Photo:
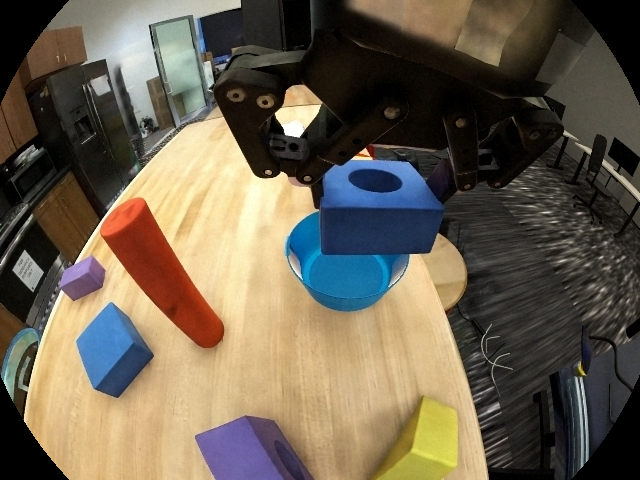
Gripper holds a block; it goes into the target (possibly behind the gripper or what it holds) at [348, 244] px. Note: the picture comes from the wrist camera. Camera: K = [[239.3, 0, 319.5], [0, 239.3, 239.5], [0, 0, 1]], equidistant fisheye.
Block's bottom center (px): (369, 222)
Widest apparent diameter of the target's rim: 119 px
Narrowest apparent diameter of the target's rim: 89 px
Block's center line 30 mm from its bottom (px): (373, 187)
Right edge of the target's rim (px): (408, 251)
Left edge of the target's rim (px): (290, 238)
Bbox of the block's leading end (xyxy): [318, 197, 431, 256]
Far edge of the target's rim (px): (354, 207)
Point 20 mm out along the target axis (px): (350, 229)
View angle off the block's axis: 56 degrees
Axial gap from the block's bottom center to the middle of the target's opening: 46 mm
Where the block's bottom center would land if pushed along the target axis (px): (363, 260)
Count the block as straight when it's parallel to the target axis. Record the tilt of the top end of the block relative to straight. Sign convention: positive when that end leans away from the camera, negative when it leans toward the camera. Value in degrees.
7°
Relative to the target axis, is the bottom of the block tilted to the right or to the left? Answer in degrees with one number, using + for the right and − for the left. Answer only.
0
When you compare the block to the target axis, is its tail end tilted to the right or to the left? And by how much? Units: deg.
0 degrees
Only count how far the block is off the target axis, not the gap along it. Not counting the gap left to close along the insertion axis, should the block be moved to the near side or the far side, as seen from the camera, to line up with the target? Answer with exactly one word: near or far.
far
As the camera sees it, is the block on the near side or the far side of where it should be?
the near side
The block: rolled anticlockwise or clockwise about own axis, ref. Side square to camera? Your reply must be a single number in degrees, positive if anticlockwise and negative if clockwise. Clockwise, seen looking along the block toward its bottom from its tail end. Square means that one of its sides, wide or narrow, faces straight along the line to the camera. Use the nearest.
14
